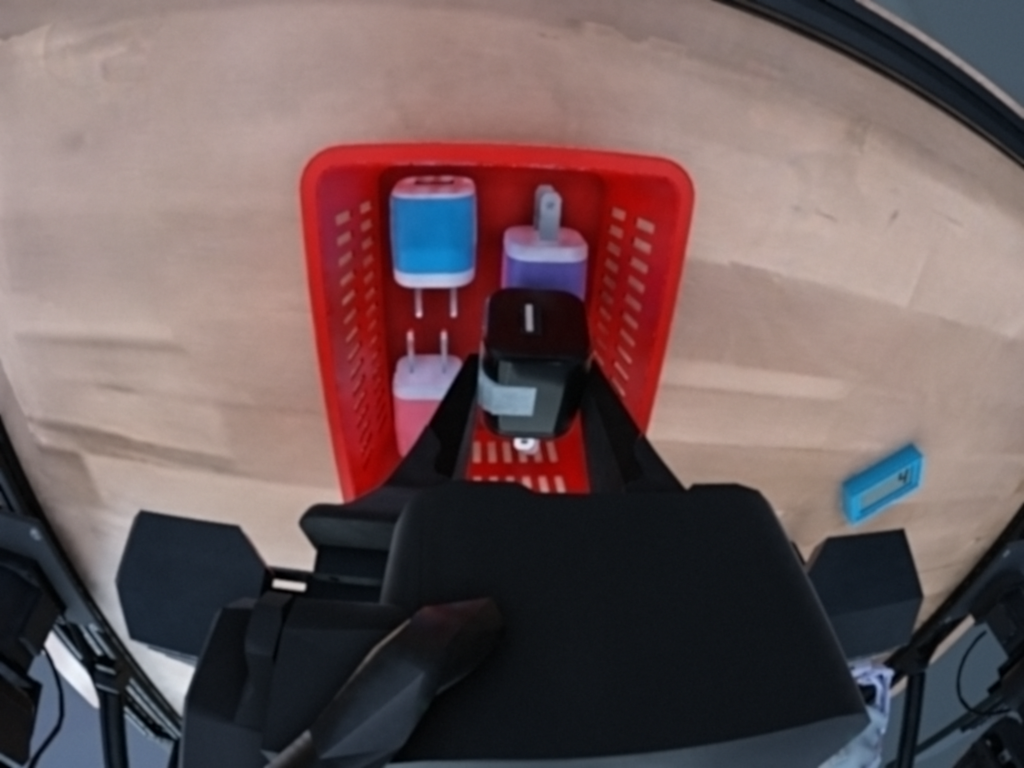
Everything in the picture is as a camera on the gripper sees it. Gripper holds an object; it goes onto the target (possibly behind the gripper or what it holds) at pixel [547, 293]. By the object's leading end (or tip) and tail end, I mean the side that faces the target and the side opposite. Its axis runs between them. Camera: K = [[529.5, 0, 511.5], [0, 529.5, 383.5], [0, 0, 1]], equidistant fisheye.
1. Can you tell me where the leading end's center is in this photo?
[531, 329]
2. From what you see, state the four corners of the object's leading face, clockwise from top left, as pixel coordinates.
[497, 283], [575, 287], [559, 369], [492, 366]
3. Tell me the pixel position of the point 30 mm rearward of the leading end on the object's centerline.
[533, 399]
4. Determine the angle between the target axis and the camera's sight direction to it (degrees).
24°
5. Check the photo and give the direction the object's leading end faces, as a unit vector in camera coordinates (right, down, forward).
[0.00, -0.75, 0.66]
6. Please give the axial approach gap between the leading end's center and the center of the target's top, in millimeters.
6.5 mm
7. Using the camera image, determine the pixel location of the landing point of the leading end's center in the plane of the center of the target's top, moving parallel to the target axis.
[529, 321]
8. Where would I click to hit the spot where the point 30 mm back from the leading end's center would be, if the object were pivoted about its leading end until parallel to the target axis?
[542, 376]
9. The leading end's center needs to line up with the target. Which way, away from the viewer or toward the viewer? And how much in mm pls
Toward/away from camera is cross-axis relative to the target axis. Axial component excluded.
toward, 7.9 mm
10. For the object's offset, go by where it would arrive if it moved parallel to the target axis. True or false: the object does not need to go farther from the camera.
True
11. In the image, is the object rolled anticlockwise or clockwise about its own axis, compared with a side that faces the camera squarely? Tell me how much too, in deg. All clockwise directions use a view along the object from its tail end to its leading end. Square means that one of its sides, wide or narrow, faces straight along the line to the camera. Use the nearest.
clockwise, 6°
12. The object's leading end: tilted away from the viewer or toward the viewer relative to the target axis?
toward
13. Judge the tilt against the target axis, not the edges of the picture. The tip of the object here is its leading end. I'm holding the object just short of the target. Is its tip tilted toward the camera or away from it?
Toward the camera.
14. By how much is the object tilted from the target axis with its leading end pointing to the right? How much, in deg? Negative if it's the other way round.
+8
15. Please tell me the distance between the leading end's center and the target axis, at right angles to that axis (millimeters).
11.6 mm
